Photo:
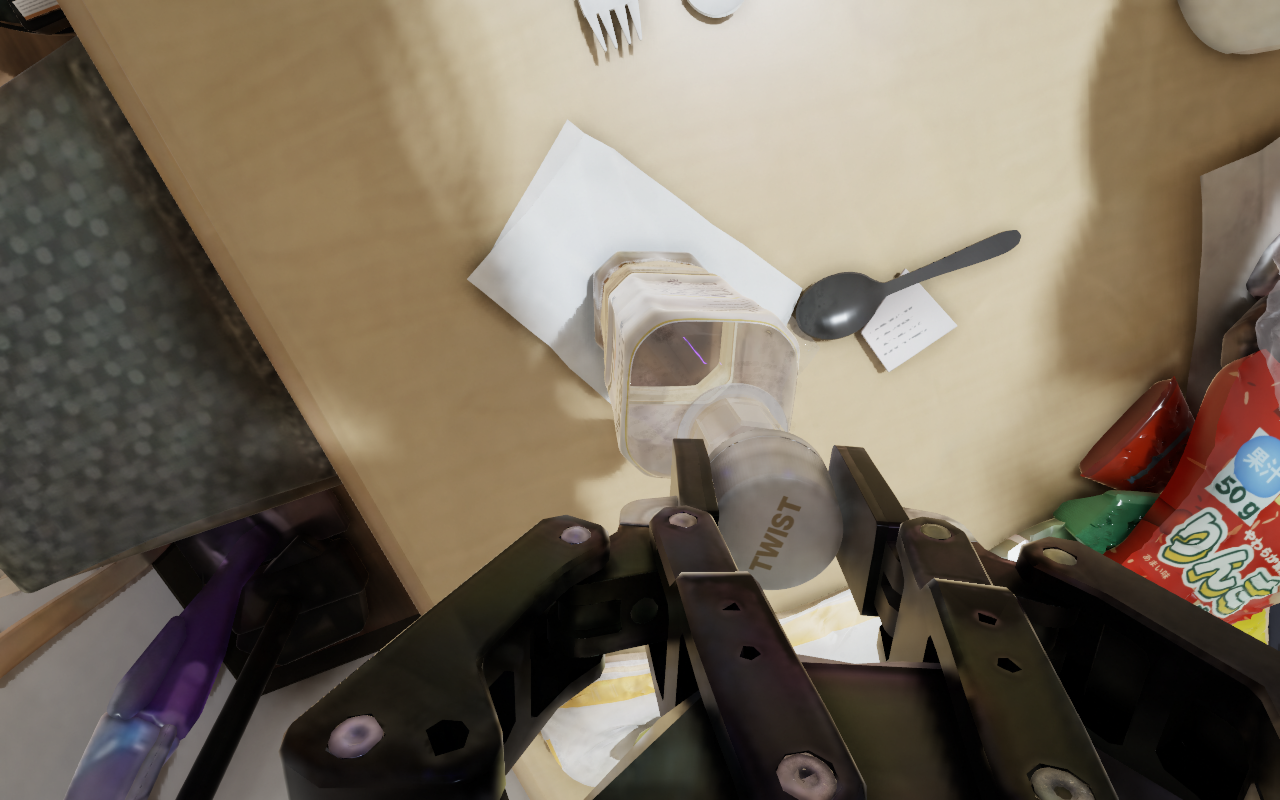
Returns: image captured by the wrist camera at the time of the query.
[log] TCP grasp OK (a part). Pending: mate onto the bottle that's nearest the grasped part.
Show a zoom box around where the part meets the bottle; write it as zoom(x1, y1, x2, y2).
zoom(660, 380, 880, 600)
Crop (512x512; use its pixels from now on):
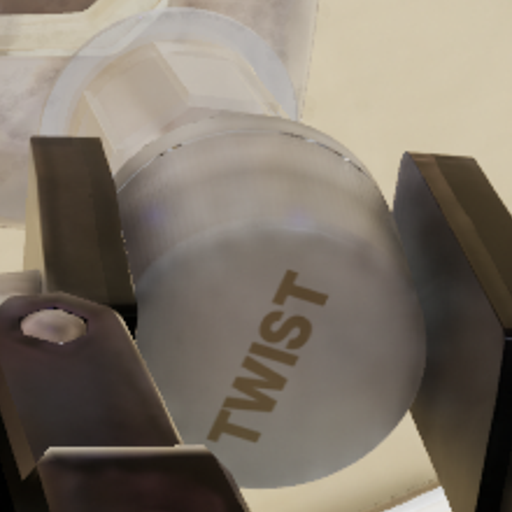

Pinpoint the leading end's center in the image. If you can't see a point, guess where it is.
(237, 252)

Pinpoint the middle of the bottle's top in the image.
(210, 202)

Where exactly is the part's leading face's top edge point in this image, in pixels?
(247, 112)

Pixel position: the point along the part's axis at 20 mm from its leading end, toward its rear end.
(267, 355)

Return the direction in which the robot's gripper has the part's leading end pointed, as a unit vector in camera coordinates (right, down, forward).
[0.02, -0.36, 0.93]

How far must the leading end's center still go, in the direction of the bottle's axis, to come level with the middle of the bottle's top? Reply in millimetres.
12 mm

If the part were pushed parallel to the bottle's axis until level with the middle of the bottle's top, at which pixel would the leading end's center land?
(207, 204)

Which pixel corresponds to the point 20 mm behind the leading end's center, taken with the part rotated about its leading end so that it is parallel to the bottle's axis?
(297, 348)

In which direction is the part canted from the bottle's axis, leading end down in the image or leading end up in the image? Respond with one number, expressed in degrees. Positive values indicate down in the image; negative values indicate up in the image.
-2

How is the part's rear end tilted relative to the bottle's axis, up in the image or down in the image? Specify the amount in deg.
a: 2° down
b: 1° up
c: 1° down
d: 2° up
a

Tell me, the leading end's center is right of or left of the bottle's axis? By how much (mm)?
0 mm

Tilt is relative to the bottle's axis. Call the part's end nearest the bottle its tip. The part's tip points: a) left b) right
b

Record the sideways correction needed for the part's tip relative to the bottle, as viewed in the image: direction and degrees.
Left, 8°
